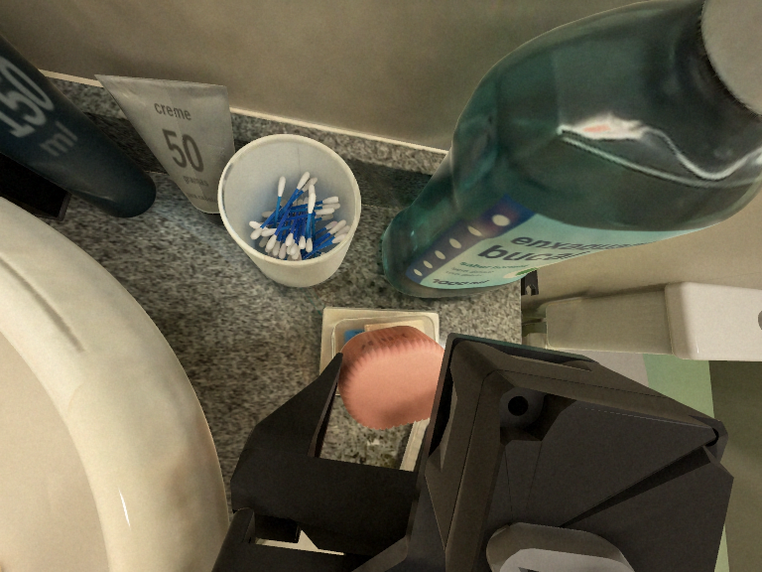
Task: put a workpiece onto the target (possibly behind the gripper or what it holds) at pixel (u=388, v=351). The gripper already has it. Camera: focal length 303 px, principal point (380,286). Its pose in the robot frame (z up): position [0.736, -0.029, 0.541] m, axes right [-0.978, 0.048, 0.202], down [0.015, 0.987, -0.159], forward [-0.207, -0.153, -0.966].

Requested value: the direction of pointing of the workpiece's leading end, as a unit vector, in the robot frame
[0.02, -0.16, -0.99]

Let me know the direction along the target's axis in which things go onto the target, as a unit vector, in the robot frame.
[0.00, 0.00, -1.00]

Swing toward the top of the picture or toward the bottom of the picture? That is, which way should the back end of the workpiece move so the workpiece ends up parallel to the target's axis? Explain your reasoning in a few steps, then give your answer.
Leading end at (386,365)
30 mm back along its center line: (399,378)
If it were straight, that would be at (398,369)
The difference has a component of 8.8 px toward the bottom of the picture
At about 1.85 px/mm, that's 8.8 / 1.85 = 4.8 mm
Its back end leans asin(4.8 / 30) = 9° that way, so its leading end points toward the top of the picture
=> Up

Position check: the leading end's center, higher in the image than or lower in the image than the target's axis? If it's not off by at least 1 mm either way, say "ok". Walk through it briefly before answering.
Leading end at (386,365), target at (388,351)
Gap along the axis ≈ 25.0 mm
Pushed straight on, it lands at (379,361)
Its miss has a component of 10.4 px toward the bottom of the picture
Scale that way ≈ 1.39 px/mm
Offset = 10.4 / 1.39 = 7.5 mm
=> Lower

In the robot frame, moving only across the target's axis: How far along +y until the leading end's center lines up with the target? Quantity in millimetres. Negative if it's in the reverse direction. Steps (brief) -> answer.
Move right ≈ 6.8 mm, along [-1.00, 0.05, 0.00]
Move toward the bottom of the picture ≈ -7.5 mm, along [0.05, 1.00, 0.00]
y: 6.8 × 0.05 + -7.5 × 1.0 = -7.2 mm
=> -7.2

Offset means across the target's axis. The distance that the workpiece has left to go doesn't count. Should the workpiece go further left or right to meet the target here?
right

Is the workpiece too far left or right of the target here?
left

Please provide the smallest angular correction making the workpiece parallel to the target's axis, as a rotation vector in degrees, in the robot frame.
[9, 1, 0]

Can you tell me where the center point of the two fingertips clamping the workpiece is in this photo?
(397,370)

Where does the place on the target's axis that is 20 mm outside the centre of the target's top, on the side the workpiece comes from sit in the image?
(394,352)

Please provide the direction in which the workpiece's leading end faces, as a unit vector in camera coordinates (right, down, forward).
[-0.22, 0.00, 0.98]

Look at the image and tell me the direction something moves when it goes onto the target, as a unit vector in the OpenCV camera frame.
[-0.20, 0.16, 0.97]
